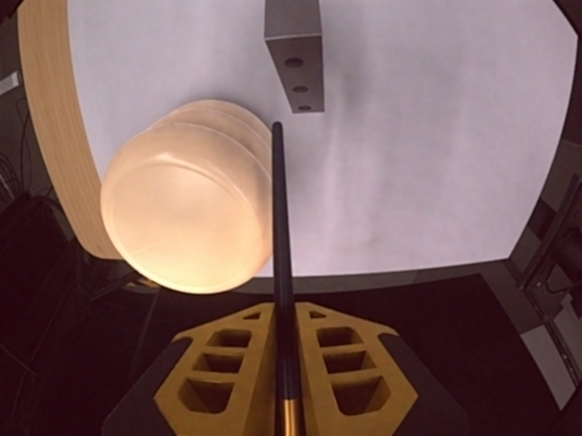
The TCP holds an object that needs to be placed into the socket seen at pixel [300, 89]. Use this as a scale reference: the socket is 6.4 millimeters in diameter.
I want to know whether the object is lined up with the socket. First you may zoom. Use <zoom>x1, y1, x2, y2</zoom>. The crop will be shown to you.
<zoom>220, 60, 350, 190</zoom>
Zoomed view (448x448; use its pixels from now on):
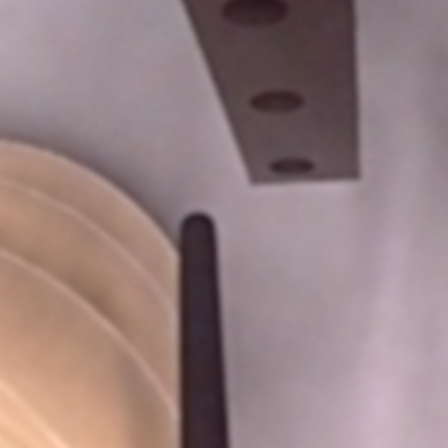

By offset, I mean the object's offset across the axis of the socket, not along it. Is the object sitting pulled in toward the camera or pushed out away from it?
Pushed out away from the camera, 2.0 mm.

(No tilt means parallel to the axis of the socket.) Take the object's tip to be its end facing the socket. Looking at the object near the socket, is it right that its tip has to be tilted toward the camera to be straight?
Yes

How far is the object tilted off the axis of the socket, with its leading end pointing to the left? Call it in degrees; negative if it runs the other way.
1

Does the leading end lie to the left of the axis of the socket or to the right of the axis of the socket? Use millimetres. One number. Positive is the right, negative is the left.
-9.5
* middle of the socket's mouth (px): (276, 102)
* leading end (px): (197, 214)
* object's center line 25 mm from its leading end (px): (204, 421)
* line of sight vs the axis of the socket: 64°
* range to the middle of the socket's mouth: 11.0 cm
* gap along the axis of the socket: 13.4 mm
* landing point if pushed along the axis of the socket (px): (196, 111)
